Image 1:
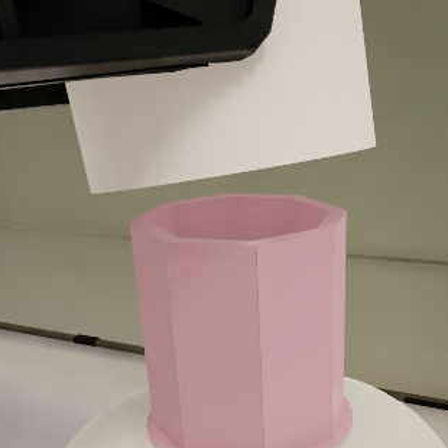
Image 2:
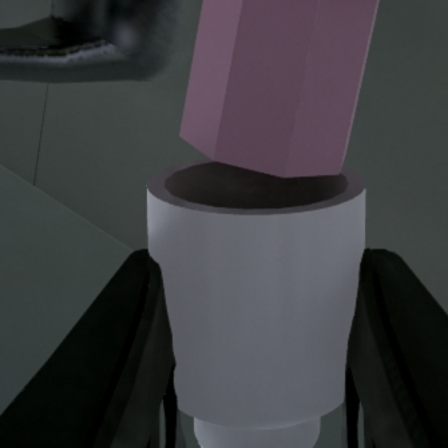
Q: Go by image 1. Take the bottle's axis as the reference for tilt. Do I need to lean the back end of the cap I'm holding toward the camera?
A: Yes.
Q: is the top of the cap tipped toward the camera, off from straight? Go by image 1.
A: no
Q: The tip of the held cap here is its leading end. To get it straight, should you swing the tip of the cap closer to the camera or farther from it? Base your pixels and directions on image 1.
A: farther
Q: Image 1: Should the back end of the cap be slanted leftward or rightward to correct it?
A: It should be slanted rightward.
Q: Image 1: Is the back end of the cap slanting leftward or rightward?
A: It slants leftward.
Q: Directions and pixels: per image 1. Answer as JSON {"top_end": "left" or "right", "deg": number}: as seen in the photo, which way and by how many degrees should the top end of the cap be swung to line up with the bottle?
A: {"top_end": "right", "deg": 7}
